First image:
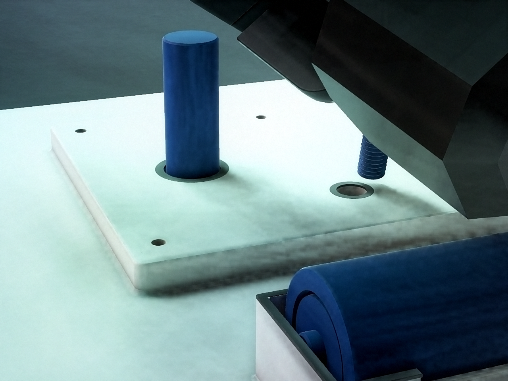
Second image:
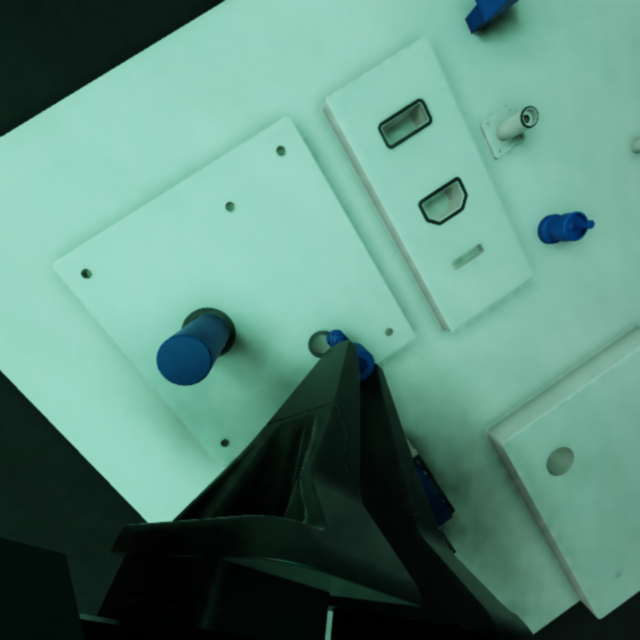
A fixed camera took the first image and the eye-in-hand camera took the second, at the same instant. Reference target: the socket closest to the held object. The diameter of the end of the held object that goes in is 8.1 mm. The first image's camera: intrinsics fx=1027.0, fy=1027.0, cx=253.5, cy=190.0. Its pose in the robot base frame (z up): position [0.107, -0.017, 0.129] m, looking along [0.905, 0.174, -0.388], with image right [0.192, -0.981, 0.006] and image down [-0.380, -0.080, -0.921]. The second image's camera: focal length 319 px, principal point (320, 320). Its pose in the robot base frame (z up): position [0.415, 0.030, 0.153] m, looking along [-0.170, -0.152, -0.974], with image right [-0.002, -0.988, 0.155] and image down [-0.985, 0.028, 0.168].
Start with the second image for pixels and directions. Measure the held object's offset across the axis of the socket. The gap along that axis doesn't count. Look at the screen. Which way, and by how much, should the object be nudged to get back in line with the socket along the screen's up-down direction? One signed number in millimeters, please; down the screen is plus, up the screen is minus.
+4.0 mm
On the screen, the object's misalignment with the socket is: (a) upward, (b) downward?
(a) upward
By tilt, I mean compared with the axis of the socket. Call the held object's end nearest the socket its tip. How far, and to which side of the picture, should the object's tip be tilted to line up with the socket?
6° to the right
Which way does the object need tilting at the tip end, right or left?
Right
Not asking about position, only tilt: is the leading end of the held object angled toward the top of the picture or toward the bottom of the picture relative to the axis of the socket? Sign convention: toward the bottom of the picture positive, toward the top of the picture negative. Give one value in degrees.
-9
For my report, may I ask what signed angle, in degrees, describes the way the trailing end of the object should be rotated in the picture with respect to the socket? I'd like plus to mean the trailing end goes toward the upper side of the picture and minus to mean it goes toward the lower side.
+9°
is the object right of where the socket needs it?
yes
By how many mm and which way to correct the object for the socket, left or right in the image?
4.9 mm left
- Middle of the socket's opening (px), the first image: (351, 189)
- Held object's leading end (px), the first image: (370, 172)
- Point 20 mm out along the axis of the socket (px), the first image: (354, 123)
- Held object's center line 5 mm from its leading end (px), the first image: (373, 157)
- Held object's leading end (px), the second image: (334, 337)
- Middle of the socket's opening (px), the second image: (322, 344)
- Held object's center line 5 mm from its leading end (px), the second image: (338, 341)
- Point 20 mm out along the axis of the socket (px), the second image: (330, 356)
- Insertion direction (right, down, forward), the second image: [-0.15, -0.17, 0.97]
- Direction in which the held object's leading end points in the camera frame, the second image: [-0.26, -0.32, 0.91]
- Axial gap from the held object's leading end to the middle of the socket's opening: 4.3 mm
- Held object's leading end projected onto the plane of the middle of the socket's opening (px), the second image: (332, 335)
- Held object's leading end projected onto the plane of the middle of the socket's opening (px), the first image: (370, 186)
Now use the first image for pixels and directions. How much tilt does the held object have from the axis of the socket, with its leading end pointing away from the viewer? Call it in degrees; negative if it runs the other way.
10
